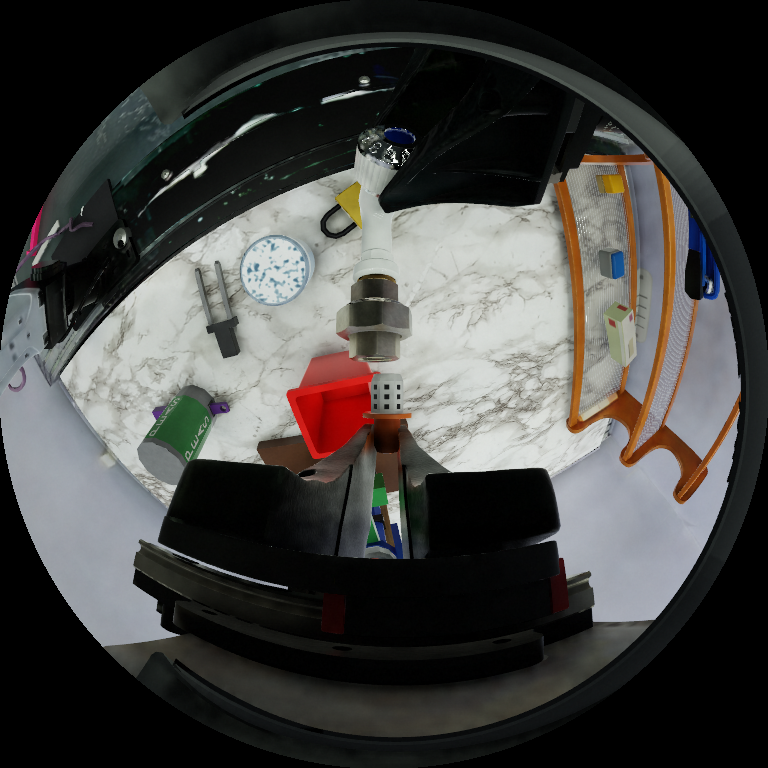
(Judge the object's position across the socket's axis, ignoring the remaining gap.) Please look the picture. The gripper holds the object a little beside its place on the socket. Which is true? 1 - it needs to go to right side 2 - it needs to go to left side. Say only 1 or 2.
2

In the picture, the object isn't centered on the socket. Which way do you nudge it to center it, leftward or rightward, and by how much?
Leftward, 6.8 mm
